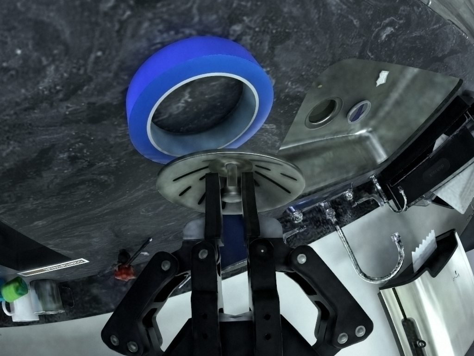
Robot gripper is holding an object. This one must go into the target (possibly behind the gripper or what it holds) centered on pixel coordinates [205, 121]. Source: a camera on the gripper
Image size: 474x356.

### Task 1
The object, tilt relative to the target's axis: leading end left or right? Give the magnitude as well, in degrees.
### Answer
21° right
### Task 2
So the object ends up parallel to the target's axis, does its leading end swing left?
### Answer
yes
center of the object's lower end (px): (230, 165)
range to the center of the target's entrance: 16.3 cm
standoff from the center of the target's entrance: 38.7 mm
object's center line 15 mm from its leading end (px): (230, 187)
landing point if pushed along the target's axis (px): (210, 119)
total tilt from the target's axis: 21°
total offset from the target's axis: 3.6 mm
